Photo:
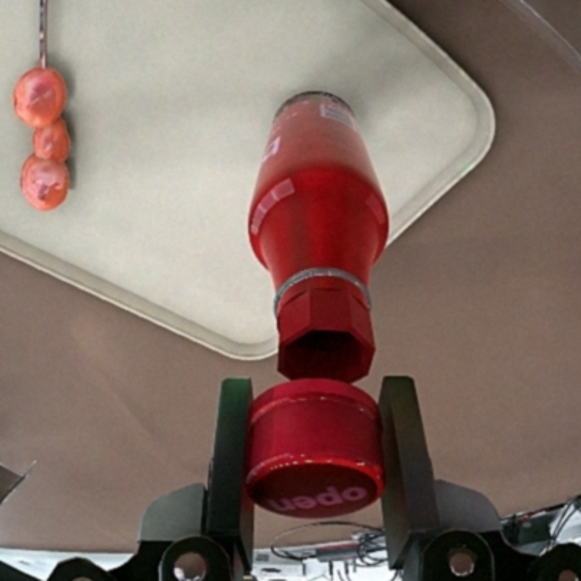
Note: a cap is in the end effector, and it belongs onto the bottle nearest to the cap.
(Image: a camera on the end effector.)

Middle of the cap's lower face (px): (313, 422)
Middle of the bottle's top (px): (325, 360)
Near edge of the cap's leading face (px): (310, 378)
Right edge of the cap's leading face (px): (380, 420)
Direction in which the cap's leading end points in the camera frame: [-0.05, -0.77, 0.64]
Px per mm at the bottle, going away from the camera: 2.9
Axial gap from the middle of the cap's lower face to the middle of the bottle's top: 16.3 mm
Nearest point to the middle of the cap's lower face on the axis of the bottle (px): (328, 416)
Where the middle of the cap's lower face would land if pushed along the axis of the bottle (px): (312, 366)

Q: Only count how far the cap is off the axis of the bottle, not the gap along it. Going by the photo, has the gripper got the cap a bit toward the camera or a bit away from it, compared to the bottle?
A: A bit away from the camera, 2.0 mm.

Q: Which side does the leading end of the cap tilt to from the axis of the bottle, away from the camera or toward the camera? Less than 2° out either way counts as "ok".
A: ok
